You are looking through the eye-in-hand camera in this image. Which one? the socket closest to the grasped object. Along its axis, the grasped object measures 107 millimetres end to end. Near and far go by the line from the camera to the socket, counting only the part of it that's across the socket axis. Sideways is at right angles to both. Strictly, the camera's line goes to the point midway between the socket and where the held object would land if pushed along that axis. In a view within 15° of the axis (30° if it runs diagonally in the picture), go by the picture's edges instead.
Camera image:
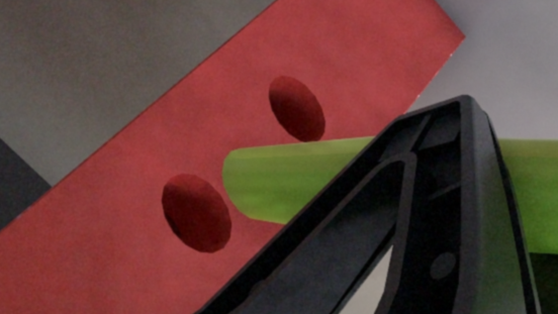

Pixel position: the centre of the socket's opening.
[197, 212]

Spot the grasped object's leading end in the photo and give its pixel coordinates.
[242, 184]

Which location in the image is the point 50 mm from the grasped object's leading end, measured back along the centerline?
[405, 191]

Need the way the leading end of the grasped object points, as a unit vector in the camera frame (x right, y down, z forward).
[-0.60, 0.06, 0.80]

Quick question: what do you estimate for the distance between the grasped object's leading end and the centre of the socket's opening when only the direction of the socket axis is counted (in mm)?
26.4 mm

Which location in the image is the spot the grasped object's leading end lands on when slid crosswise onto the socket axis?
[242, 187]

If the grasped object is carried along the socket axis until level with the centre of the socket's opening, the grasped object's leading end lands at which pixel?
[197, 209]

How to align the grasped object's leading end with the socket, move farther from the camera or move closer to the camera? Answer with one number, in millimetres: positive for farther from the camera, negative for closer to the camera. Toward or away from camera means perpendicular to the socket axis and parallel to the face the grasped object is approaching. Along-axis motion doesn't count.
-0.3

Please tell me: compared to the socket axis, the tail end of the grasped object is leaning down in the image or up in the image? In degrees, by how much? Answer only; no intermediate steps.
Down, 15°

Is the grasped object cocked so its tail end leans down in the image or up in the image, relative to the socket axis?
Down

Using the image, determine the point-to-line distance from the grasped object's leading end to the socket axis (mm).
0.7 mm
